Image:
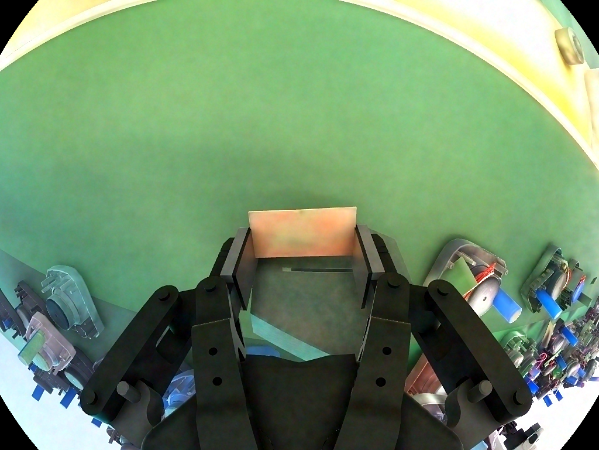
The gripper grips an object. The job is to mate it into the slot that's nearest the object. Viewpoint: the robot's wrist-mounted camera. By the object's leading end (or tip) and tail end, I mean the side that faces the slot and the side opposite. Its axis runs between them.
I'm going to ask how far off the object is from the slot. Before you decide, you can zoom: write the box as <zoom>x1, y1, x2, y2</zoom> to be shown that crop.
<zoom>150, 120, 450, 420</zoom>
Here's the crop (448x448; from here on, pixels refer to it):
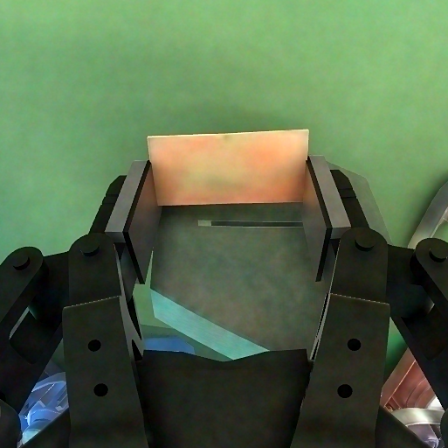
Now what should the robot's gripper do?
Tilt the object's tail end 15 degrees right and 15 degrees toward the camera, pivoting on its leading end. Twist it 6 degrees counterclockwise, as seen from its tail end. Move the object 19.8 mm right and 7.2 mm away from the camera. Then guide it straight in.
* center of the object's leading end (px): (229, 204)
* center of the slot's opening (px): (280, 224)
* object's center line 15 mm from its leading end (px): (226, 164)
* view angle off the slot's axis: 39 degrees
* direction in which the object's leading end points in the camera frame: [0.08, 0.91, 0.41]
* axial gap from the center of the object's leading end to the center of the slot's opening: 11.7 mm
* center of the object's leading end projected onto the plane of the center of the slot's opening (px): (225, 224)
